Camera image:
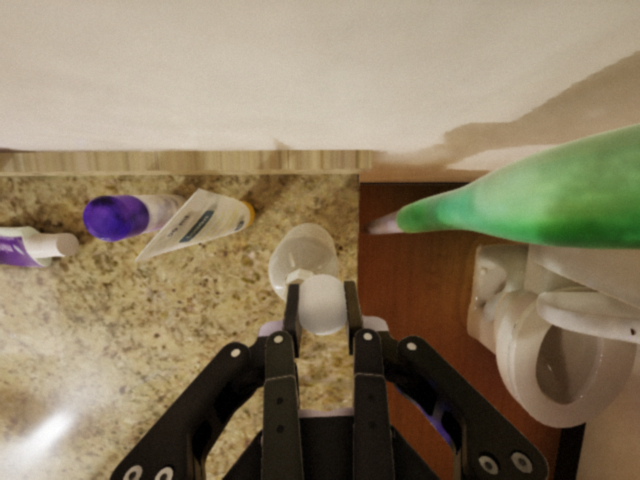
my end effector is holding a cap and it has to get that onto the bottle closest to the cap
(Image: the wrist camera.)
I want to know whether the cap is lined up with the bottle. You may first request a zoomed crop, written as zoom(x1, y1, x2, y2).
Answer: zoom(270, 250, 390, 370)
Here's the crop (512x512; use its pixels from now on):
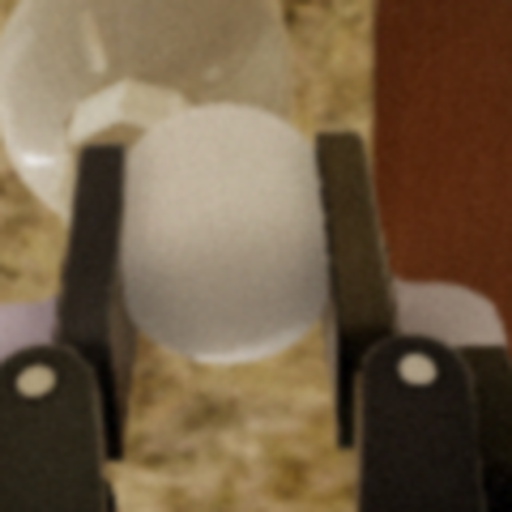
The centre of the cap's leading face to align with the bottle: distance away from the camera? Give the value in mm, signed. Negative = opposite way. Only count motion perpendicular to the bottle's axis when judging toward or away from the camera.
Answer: +3.6
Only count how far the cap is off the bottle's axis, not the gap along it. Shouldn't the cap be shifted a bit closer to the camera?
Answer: No
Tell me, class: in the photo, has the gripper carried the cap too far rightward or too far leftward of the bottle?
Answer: It has carried it too far rightward.
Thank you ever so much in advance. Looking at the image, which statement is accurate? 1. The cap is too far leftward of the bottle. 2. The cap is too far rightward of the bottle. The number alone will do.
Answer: 2
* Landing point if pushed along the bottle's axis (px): [222, 170]
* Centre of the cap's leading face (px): [222, 186]
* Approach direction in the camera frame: [0.00, -0.17, 0.99]
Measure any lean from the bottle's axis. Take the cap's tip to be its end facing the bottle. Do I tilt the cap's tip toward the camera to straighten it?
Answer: No.
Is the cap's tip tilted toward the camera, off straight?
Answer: Yes.
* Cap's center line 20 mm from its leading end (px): [225, 284]
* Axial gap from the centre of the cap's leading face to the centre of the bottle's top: 6.4 mm
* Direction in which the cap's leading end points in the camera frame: [-0.01, -0.45, 0.89]
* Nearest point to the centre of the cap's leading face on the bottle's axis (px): [124, 203]
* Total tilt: 17°
